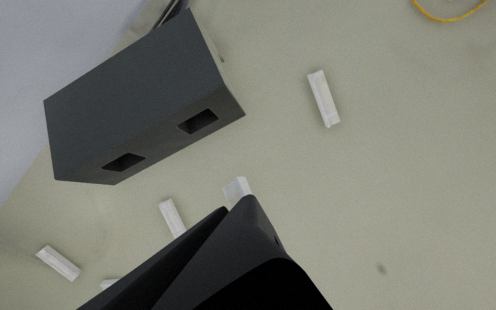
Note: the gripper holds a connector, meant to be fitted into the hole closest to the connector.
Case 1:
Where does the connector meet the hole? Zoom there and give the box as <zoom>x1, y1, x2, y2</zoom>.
<zoom>150, 100, 290, 240</zoom>
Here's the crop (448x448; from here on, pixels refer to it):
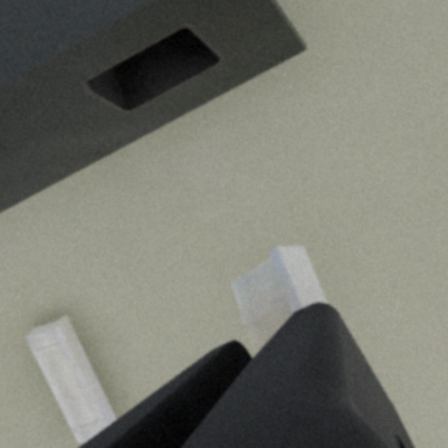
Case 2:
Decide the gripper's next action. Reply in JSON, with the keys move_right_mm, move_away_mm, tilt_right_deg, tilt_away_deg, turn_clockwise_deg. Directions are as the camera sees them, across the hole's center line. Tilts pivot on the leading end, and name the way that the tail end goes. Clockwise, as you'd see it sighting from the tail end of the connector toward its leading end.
{"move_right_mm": -3.2, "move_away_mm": -3.9, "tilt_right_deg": 1, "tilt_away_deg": 2, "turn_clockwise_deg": 20}
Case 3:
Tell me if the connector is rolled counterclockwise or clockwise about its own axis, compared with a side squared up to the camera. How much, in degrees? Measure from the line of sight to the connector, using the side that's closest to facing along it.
counterclockwise, 35 degrees
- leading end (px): (264, 261)
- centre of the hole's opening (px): (155, 72)
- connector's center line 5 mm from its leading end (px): (281, 306)
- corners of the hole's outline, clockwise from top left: (80, 84), (186, 26), (222, 60), (128, 111)
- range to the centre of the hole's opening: 7.8 cm
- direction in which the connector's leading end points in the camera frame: [-0.38, -0.87, 0.33]
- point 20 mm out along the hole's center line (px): (220, 240)
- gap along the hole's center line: 22.8 mm
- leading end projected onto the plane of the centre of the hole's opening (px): (189, 78)
